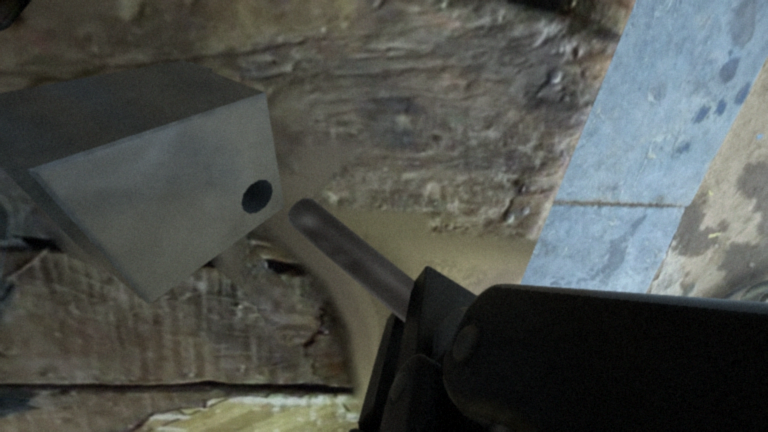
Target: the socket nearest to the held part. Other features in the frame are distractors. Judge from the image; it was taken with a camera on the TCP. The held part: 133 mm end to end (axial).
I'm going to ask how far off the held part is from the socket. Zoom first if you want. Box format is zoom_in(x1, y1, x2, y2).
zoom_in(210, 130, 440, 360)
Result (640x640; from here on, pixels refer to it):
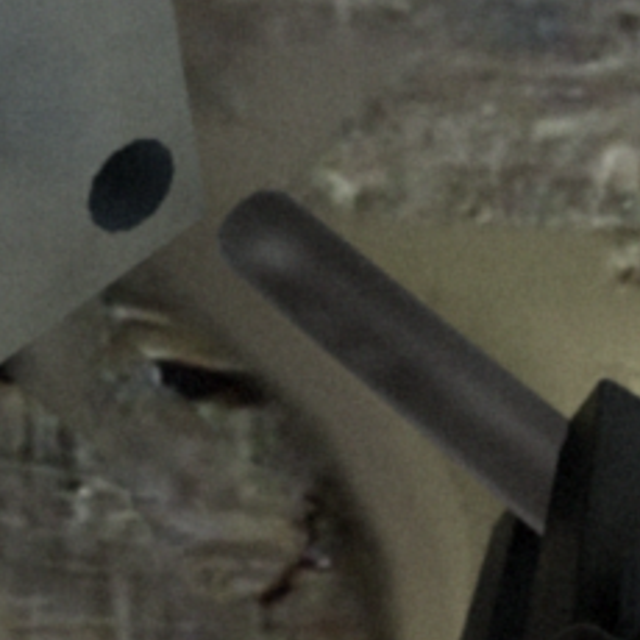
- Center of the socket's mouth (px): (133, 186)
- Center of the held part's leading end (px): (237, 214)
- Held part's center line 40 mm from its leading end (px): (479, 407)
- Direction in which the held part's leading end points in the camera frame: [-0.79, -0.57, 0.23]
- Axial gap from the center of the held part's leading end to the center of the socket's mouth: 15.7 mm
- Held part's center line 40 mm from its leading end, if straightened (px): (505, 357)
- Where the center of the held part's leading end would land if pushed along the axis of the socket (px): (148, 167)
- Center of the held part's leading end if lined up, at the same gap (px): (222, 234)
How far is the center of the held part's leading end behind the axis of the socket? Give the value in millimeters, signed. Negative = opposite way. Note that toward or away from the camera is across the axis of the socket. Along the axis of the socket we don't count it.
+0.5
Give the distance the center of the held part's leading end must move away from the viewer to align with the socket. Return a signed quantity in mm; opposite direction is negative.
-0.5
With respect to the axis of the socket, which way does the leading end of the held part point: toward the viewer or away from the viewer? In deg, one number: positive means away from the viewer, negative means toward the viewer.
-4
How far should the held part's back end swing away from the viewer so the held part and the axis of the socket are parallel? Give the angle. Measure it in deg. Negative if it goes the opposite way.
-4
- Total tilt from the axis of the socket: 10°
